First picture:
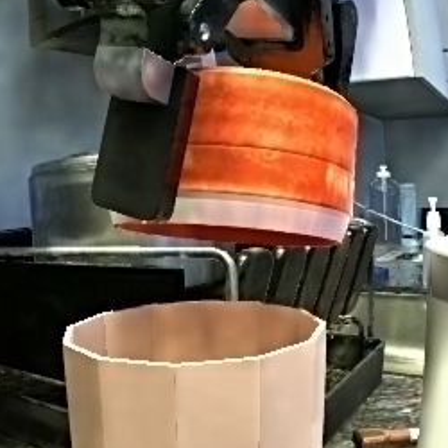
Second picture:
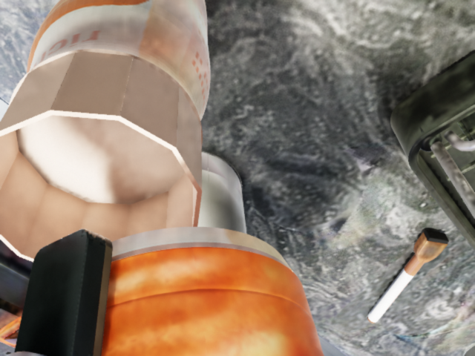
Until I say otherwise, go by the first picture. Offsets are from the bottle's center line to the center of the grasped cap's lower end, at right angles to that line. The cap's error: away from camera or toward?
Away from the camera.
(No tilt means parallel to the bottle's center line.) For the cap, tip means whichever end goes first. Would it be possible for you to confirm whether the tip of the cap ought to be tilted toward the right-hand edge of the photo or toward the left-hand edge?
It ought to be tilted toward the right-hand edge.
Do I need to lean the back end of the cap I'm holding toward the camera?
Yes.
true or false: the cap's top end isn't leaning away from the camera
false
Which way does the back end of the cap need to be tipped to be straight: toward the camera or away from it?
The back end needs to be tipped toward the camera.
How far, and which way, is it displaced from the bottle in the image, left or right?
9.7 mm right
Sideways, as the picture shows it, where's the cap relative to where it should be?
Too far right
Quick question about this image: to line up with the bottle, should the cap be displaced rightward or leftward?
It should be displaced leftward.
